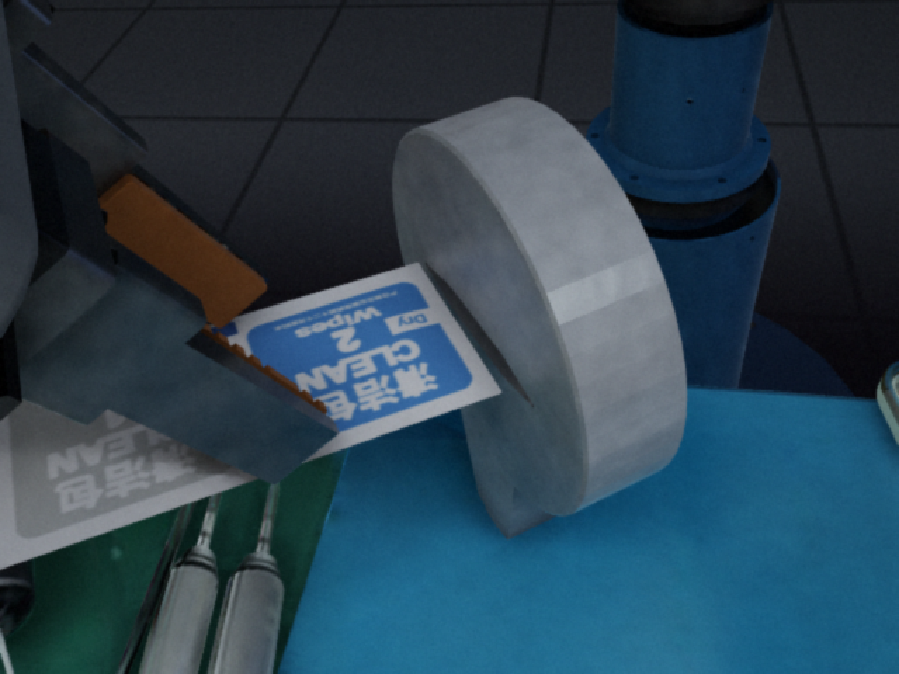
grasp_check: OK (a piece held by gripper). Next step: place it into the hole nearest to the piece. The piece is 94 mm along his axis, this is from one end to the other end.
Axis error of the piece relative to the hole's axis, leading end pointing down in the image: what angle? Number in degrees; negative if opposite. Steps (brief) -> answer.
Leading end at (456, 322)
50 mm back along its center line: (227, 396)
If it were straight, that would be at (233, 412)
The difference has a component of 17.1 px up in the image
At about 5.0 px/mm, that's 17.1 / 5.0 = 3.4 mm
Its rear end leans asin(3.4 / 50) = 4° that way, so its leading end points down in the image
Answer: 4
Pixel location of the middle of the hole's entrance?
(474, 328)
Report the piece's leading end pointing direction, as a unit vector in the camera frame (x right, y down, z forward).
[0.92, -0.30, 0.26]
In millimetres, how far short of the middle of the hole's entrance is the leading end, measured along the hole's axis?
2.5 mm
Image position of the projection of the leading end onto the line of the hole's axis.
(464, 332)
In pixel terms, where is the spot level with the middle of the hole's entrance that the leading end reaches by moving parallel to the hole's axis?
(467, 318)
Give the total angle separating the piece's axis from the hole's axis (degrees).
4°
